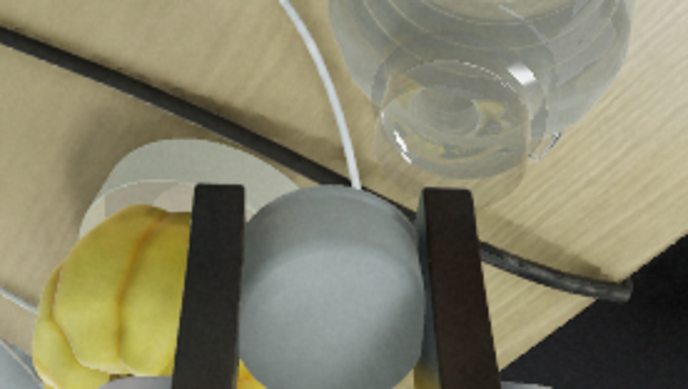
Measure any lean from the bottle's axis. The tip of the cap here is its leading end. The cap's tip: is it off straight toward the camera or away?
Away, by 14.1°.

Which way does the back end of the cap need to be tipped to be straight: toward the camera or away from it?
The back end needs to be tipped away from the camera.

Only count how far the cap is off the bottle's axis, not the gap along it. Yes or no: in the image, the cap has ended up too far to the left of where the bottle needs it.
Yes

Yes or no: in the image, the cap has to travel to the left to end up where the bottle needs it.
No

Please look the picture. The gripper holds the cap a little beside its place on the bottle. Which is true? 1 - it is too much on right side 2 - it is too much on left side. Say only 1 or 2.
2

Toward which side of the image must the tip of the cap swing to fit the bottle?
Right

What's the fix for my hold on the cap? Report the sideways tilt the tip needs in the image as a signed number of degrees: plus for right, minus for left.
13.7°

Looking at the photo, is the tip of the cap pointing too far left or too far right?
It's pointing too far left.

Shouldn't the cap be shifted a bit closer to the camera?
Yes
